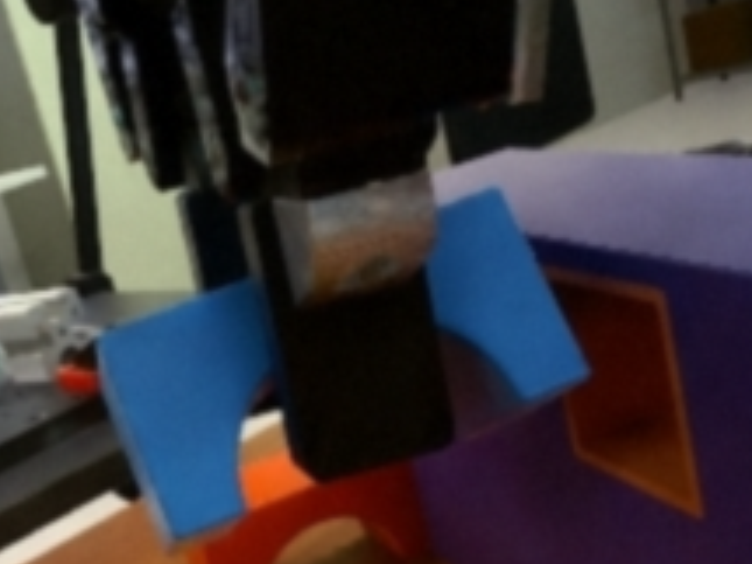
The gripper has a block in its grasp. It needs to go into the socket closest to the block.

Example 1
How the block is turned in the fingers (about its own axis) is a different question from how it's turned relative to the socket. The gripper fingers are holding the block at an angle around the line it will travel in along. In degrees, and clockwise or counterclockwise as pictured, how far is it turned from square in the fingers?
26 degrees, counterclockwise
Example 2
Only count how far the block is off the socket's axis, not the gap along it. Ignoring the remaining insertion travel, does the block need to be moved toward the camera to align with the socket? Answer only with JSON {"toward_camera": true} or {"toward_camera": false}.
{"toward_camera": false}
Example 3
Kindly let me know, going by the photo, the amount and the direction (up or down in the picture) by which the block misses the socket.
Up, 16 mm
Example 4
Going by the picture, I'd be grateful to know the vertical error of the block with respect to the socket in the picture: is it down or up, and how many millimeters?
Up, 16 mm
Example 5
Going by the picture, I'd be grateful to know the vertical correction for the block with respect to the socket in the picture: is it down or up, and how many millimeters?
Down, 16 mm
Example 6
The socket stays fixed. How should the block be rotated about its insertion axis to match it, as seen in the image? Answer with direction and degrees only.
clockwise 27 degrees
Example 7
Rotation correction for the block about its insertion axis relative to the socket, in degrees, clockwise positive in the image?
+27
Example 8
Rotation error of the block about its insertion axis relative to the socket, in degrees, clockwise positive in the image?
-27
